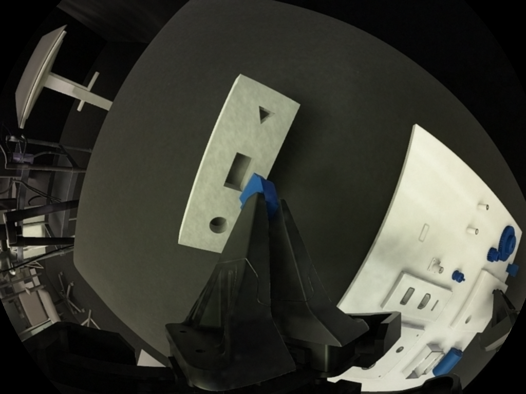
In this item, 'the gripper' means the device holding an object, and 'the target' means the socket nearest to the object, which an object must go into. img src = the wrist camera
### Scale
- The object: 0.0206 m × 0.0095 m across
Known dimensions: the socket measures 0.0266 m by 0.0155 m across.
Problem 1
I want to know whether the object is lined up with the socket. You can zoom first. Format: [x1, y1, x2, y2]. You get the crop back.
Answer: [190, 120, 290, 220]
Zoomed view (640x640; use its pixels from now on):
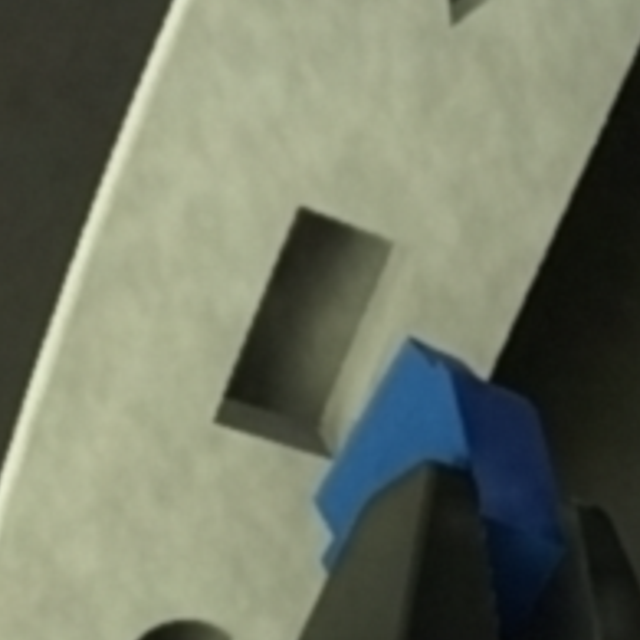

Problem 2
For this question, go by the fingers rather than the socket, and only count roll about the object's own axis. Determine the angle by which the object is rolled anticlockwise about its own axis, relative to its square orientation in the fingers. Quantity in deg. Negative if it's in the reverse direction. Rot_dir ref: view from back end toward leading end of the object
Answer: -5

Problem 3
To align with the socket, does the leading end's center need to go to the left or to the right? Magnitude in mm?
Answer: Left, 1.3 mm

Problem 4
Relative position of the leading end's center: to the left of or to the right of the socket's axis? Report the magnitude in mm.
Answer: Right, 1.3 mm

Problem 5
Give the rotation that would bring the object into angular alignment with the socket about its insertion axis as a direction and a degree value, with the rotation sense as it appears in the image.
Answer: anticlockwise 6 deg

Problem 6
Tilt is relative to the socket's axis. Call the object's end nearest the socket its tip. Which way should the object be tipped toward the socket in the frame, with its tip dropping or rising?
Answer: dropping

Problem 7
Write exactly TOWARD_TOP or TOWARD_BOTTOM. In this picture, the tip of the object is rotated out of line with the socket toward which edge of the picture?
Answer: TOWARD_TOP

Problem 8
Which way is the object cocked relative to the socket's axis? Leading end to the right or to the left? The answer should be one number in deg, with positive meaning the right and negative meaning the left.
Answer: -5

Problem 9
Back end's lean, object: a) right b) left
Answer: a
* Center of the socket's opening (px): [317, 337]
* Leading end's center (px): [387, 431]
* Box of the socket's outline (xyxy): [212, 205, 424, 461]
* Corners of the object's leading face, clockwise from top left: [407, 335], [465, 362], [369, 520], [311, 499]
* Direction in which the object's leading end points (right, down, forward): [-0.37, -0.49, 0.79]
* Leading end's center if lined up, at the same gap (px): [373, 423]
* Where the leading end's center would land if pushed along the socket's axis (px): [329, 344]
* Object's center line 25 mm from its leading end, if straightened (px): [466, 547]
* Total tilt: 9°
